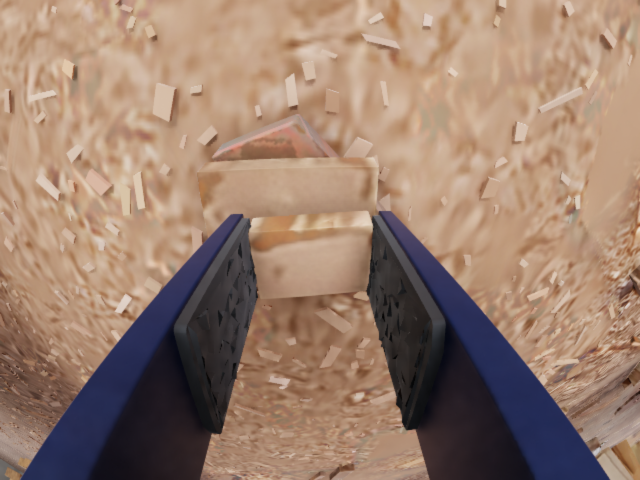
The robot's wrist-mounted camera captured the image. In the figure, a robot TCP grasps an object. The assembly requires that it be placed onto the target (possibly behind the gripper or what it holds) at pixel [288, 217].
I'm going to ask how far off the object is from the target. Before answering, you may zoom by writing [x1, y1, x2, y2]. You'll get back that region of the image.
[130, 70, 470, 410]
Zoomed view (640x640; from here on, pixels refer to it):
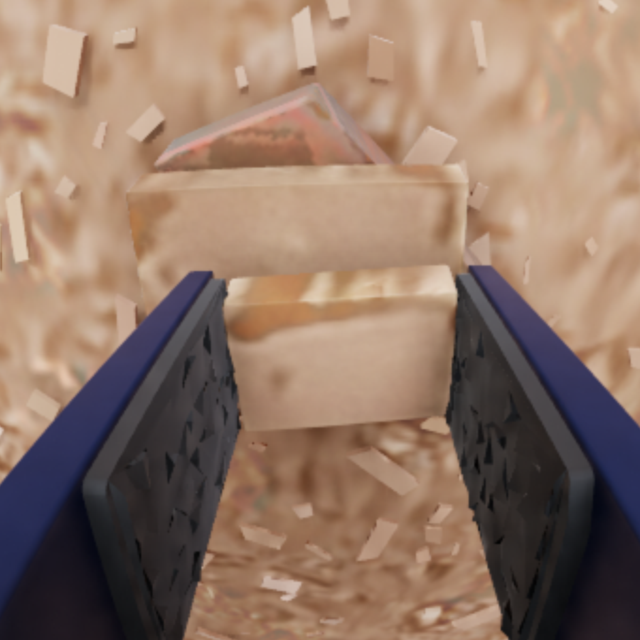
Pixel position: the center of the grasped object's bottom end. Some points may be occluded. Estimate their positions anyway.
[342, 337]
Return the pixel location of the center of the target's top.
[298, 278]
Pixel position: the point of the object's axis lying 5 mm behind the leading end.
[342, 356]
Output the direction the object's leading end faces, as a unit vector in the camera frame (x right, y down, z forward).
[-0.02, -0.53, 0.85]
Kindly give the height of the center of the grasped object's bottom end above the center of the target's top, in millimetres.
8.3
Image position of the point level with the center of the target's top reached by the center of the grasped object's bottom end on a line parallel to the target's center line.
[342, 308]
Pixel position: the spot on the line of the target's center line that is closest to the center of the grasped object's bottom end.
[294, 305]
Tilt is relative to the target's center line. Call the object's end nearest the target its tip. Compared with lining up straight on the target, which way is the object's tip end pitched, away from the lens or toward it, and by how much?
Away from the lens, 2°
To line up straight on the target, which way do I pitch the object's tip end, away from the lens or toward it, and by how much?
Toward the lens, 2°
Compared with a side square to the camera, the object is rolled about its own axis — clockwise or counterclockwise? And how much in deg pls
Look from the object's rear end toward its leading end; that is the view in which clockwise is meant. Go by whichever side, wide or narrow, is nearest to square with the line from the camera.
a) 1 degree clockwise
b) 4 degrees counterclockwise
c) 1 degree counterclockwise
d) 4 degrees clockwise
b
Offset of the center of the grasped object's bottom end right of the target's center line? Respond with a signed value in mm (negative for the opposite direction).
7.7
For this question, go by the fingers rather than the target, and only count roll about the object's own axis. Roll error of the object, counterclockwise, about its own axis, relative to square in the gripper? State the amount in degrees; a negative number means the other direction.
3
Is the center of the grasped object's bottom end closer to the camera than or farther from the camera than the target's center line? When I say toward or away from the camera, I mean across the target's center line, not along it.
farther
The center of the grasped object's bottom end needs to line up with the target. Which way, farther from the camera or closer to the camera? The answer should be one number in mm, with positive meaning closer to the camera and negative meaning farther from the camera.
5.4
